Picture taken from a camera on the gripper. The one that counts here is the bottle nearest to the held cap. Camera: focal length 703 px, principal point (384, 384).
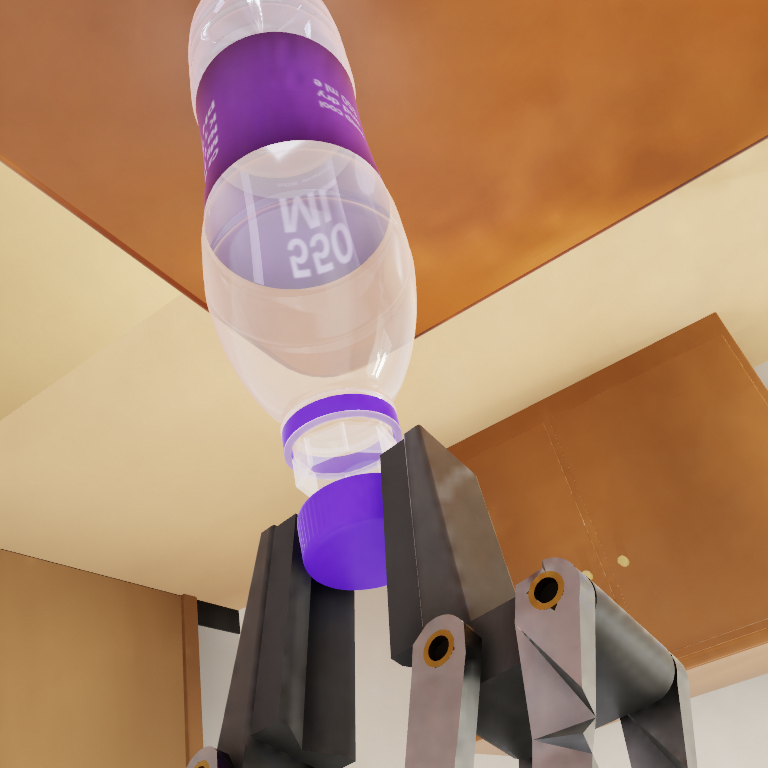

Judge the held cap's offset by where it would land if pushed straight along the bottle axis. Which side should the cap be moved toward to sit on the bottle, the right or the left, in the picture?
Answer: left

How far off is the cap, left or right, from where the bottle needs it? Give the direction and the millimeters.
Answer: 1.5 mm right

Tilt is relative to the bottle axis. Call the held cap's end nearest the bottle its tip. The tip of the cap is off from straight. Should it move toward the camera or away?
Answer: toward

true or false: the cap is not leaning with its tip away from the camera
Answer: false
